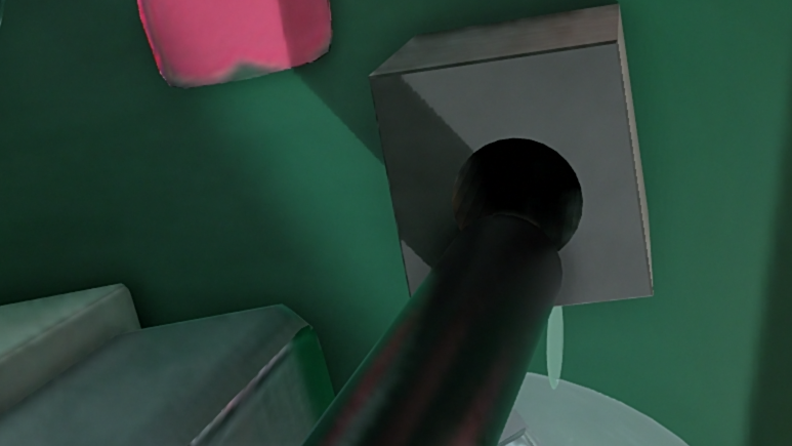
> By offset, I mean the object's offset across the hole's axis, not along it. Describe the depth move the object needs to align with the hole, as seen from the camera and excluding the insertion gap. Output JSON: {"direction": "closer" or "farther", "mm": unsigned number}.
{"direction": "closer", "mm": 11}

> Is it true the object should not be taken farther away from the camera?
Yes

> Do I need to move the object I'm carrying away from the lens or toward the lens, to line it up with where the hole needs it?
I need to move it toward the lens.

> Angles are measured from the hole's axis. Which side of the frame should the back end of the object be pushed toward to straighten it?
Right

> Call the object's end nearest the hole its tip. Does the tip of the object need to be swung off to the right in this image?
No.
